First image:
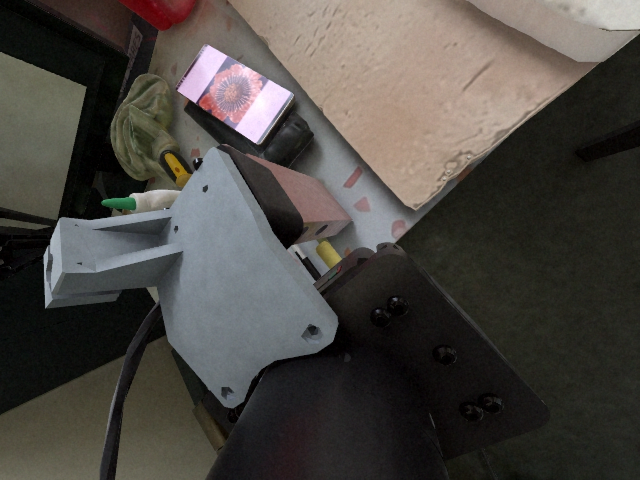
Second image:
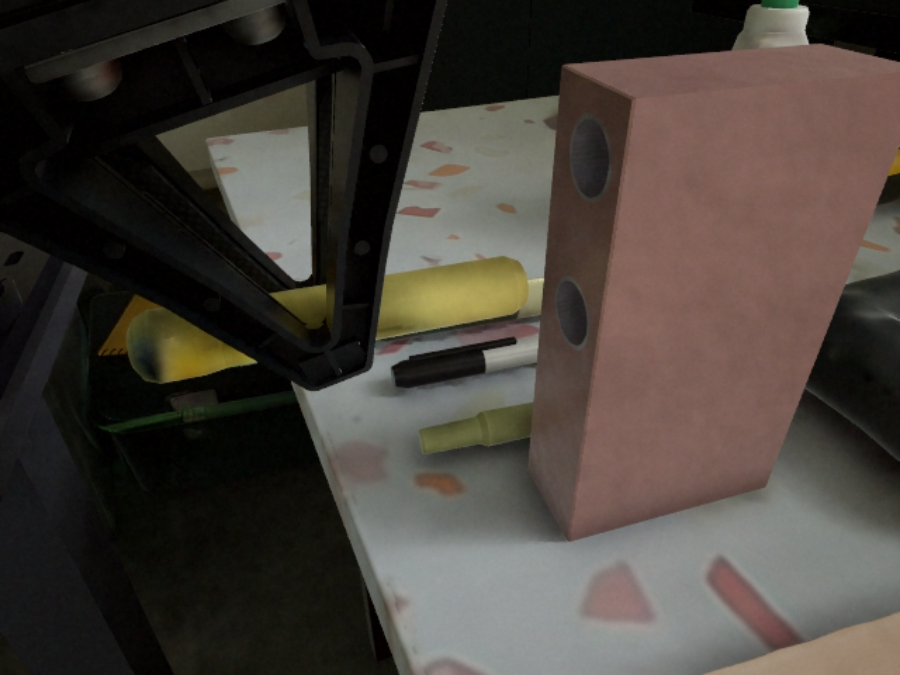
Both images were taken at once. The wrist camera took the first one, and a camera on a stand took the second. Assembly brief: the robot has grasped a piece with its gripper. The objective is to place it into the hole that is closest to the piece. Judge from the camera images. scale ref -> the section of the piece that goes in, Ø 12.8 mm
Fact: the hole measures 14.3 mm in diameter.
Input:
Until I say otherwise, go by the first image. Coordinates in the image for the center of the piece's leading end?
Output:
(320, 244)

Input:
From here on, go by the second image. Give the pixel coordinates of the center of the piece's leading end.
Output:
(519, 283)

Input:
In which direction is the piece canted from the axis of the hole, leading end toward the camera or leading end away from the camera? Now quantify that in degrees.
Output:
Away, 1.3°

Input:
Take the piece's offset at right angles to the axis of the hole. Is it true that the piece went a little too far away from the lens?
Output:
Yes

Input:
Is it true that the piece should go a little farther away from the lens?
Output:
No

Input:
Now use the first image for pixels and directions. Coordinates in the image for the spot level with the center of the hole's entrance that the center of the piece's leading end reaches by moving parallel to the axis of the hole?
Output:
(313, 235)

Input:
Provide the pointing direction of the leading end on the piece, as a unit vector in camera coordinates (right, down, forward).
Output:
[-0.62, -0.76, 0.21]

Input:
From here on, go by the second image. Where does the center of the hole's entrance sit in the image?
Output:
(571, 313)

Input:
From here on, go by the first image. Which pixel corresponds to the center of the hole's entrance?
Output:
(321, 230)

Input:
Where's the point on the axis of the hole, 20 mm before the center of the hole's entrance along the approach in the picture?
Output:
(336, 248)

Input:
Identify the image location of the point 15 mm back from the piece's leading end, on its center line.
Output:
(331, 259)

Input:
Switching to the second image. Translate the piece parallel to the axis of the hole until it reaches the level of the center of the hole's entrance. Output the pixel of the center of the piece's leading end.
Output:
(560, 276)

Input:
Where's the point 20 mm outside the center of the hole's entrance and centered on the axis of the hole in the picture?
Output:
(485, 329)

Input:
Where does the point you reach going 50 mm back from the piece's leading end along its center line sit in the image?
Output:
(285, 323)
